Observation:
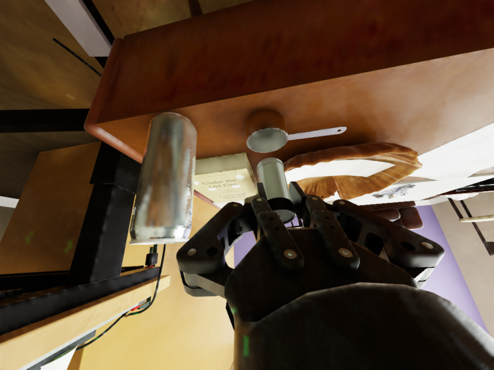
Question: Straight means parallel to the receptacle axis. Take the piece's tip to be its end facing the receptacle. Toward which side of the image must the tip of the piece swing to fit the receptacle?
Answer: Right
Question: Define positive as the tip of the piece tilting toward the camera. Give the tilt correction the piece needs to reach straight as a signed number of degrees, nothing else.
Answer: 20
